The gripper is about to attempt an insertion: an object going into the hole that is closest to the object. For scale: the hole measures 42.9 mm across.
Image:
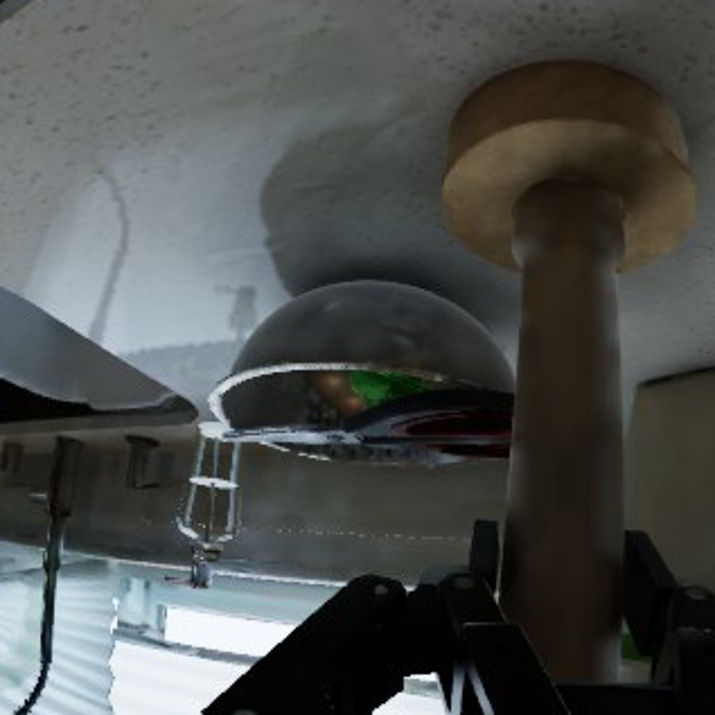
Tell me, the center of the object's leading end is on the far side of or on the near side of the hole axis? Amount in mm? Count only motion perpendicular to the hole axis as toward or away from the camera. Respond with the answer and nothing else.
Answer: Near side, 2.9 mm
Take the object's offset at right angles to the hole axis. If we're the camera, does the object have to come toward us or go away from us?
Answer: away from us
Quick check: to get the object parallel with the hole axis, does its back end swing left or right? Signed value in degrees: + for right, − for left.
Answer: 1
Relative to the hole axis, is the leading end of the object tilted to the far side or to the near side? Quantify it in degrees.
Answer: Far side, 1°
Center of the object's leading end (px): (568, 212)
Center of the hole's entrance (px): (569, 213)
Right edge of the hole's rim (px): (625, 213)
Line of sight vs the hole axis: 51°
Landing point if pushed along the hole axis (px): (568, 208)
